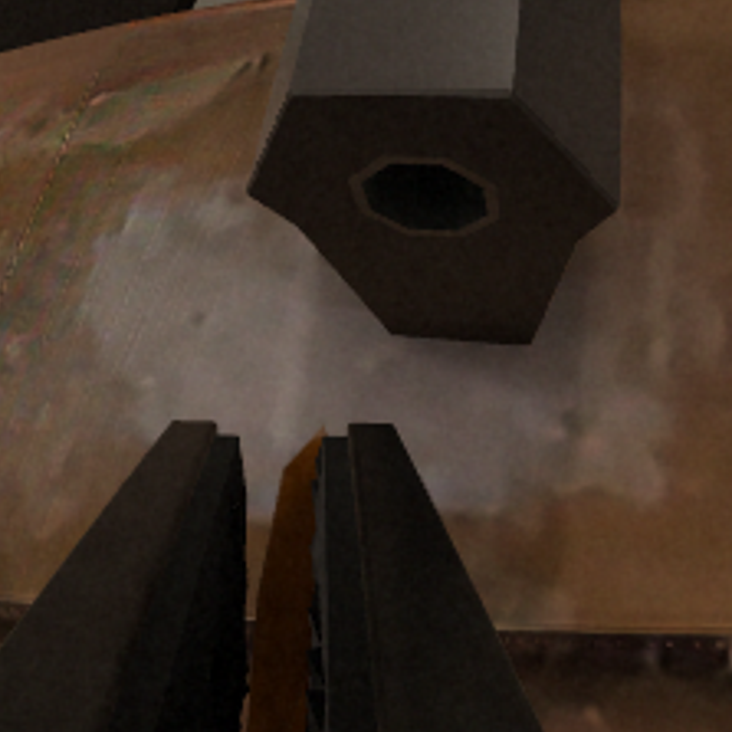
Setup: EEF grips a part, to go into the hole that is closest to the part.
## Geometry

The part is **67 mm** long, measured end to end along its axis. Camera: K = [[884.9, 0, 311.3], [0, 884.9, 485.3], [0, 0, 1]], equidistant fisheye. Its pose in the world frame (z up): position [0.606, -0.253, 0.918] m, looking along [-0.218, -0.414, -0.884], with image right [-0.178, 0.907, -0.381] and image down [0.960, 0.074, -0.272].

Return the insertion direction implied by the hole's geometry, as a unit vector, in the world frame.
[-1.00, 0.00, 0.00]

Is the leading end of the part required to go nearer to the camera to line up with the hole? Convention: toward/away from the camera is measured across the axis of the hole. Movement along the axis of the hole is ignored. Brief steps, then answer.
Leading end at [323, 424], hole at [425, 198]
Gap along the axis ≈ 21.6 mm
Pushed straight in, it lands at [359, 229]
Its miss has a component of 41.6 px further from the camera
Scale that way ≈ 5.04 px/mm
Offset = 41.6 / 5.04 = 8.3 mm
Answer: Yes

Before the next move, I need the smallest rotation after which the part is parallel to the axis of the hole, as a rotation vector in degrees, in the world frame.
[0, -4, 2]

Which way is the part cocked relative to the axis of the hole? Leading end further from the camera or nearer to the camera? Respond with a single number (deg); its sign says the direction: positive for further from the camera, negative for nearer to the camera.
-4

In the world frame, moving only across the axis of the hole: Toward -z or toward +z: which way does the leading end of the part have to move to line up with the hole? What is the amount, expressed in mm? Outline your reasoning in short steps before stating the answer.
Move to the right ≈ 5.9 mm, along [0.00, 0.92, -0.39]
Move further from the camera ≈ -8.3 mm, along [0.00, -0.39, -0.92]
z: 5.9 × -0.39 + -8.3 × -0.92 = 5.3 mm
Answer: +z, 5.3 mm

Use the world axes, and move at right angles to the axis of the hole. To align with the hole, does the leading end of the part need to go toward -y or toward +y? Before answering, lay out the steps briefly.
Move to the right ≈ 5.9 mm, along [0.00, 0.92, -0.39]
Move further from the camera ≈ -8.3 mm, along [0.00, -0.39, -0.92]
y: 5.9 × 0.92 + -8.3 × -0.39 = 8.7 mm
Answer: +y

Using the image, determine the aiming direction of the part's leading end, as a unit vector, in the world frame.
[-1.00, 0.03, 0.07]
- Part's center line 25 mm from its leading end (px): [277, 683]
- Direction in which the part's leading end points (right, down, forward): [0.17, -0.97, 0.14]
